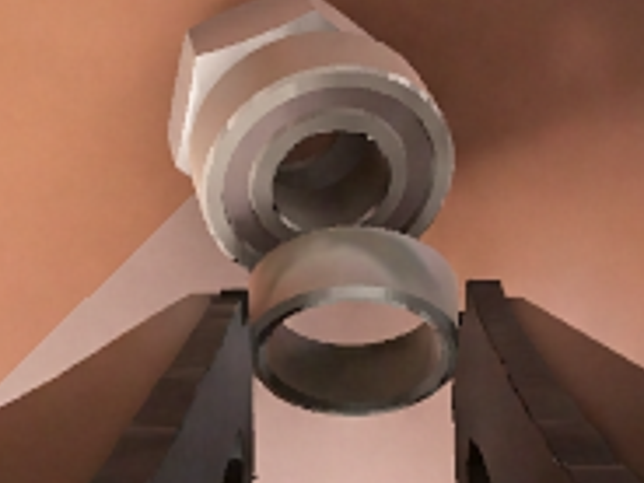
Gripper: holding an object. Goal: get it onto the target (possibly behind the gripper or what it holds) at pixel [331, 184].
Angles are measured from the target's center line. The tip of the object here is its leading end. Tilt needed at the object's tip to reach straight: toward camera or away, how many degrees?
Away, 10°

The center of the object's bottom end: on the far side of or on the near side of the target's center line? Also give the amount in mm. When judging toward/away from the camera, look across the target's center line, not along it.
8 mm to the far side

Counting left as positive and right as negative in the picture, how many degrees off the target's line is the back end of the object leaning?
16°

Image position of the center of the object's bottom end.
[352, 290]

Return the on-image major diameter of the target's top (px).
262

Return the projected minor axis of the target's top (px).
213

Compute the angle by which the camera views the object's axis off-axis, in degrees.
52

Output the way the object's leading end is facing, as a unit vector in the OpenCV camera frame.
[0.00, -0.73, 0.68]

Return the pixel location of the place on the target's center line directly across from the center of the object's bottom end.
[342, 212]

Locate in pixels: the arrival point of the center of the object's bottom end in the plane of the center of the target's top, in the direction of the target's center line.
[341, 261]
